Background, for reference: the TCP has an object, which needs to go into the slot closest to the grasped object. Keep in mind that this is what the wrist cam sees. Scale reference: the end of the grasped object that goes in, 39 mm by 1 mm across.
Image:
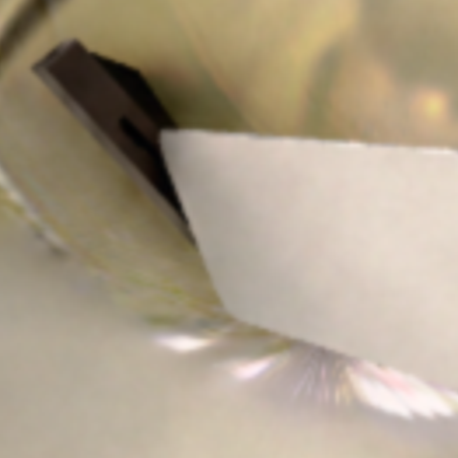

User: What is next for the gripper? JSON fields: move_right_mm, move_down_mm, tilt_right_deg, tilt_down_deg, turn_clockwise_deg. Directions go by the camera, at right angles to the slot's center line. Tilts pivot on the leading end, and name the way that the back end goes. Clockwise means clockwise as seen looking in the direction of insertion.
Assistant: {"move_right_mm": 1.5, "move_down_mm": -4.7, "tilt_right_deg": -4, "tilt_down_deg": -2, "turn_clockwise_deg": -20}
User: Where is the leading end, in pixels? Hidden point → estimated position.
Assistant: (191,222)
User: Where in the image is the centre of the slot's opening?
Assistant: (191,196)
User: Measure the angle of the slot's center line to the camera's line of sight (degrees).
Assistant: 12 deg
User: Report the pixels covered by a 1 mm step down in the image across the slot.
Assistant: 5.1
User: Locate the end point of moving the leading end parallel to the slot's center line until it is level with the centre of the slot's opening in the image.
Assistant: (184,221)
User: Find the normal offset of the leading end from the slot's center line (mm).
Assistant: 4.9 mm
